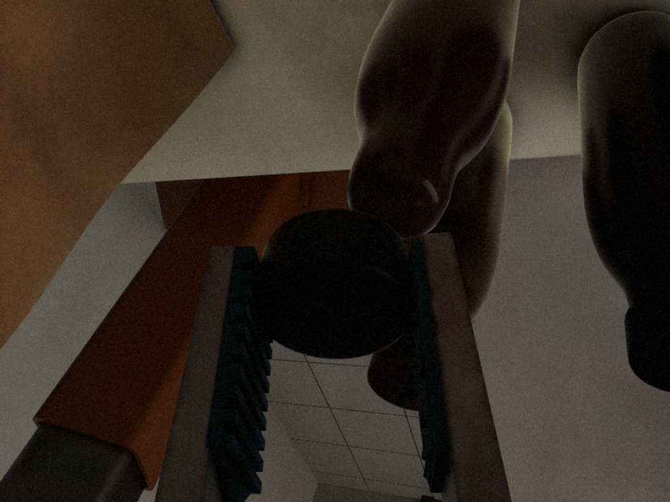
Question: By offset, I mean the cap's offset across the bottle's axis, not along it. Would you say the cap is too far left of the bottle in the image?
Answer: Yes

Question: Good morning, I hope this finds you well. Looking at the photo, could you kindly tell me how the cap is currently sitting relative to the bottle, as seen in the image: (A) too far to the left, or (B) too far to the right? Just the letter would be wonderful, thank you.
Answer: A

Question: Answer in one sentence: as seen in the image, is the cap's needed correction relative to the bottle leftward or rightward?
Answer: Its needed correction is rightward.

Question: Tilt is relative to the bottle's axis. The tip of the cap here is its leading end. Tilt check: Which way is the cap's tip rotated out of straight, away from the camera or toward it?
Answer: The tip is rotated 3.4° away from the camera.

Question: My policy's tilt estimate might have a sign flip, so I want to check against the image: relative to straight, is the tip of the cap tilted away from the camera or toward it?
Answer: The tip is tilted away from the camera.

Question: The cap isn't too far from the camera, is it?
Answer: No, it isn't.

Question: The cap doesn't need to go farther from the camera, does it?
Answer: Yes, it does.

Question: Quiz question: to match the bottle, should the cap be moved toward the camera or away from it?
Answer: Away from it

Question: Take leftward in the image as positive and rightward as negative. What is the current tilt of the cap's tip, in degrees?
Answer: 13.4°

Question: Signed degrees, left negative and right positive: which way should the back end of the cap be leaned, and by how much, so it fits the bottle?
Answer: -13.4°

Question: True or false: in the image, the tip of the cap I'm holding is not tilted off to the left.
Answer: False
